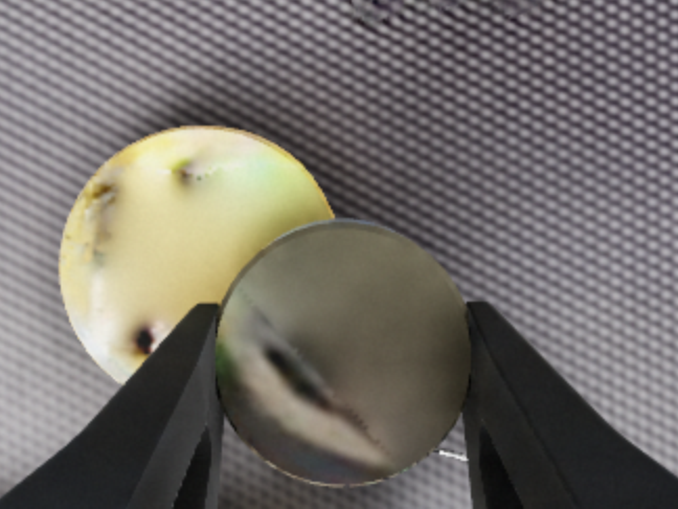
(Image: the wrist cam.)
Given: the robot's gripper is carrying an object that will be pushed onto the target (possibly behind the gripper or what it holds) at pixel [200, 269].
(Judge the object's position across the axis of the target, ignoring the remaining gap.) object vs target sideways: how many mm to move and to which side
19 mm, left
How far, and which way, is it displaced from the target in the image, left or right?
19 mm right
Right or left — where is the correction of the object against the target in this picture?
Left
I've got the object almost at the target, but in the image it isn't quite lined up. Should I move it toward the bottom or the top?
top
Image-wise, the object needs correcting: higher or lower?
Higher
